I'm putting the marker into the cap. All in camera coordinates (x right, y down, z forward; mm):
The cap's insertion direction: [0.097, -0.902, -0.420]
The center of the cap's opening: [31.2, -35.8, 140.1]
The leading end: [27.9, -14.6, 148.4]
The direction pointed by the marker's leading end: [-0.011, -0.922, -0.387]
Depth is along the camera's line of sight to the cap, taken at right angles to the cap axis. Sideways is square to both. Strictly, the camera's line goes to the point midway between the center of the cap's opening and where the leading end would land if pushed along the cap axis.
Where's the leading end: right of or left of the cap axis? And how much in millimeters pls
Left, 0.8 mm

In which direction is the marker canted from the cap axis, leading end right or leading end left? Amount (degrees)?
Left, 7°

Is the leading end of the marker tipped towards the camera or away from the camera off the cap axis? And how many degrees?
Away, 1°

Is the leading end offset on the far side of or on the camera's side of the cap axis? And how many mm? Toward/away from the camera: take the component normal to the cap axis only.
Camera's side, 1.7 mm
